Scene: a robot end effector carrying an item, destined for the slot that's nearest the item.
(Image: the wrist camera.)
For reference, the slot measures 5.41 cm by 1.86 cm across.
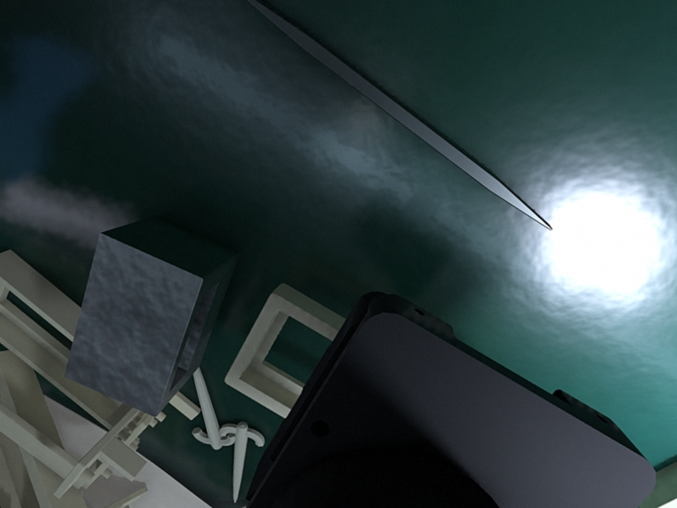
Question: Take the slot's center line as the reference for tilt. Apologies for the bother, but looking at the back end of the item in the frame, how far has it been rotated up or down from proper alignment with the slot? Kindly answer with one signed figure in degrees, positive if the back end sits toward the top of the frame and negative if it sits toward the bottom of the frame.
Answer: -6°
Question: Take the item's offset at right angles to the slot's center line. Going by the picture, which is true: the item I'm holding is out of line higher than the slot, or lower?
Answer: higher
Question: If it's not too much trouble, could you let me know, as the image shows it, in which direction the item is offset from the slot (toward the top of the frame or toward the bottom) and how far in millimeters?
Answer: Toward the top of the frame, 13 mm
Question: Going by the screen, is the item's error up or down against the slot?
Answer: The error is up on the screen.
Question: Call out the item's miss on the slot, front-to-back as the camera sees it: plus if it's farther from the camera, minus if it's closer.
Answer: -5 mm
